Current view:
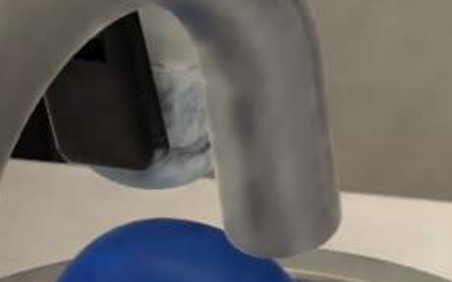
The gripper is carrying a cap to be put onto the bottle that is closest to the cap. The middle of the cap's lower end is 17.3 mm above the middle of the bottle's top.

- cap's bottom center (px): (146, 146)
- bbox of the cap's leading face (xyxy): [75, 102, 217, 191]
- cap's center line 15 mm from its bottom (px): (154, 78)
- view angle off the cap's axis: 52 degrees
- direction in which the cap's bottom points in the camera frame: [-0.14, 0.80, 0.58]
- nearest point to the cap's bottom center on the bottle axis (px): (155, 152)
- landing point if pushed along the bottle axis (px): (153, 229)
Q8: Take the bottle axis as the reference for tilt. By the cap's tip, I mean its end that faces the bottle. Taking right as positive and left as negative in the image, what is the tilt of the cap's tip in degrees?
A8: -9°
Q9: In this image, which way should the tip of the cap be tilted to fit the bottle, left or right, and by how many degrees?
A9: Right, 9 degrees
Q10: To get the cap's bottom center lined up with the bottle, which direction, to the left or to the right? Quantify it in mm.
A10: right, 1.5 mm
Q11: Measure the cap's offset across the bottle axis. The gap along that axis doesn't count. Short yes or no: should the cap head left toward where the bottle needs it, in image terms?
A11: No
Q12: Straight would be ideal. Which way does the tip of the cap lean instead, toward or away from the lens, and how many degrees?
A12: Away from the lens, 8°
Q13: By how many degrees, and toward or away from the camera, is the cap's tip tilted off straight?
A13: 8 degrees, away from the camera.
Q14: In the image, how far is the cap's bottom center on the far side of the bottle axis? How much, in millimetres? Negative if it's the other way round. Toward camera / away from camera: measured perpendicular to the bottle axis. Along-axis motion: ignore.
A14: 2.5
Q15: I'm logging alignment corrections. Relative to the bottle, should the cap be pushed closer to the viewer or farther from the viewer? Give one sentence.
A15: It should be pushed closer to the viewer.
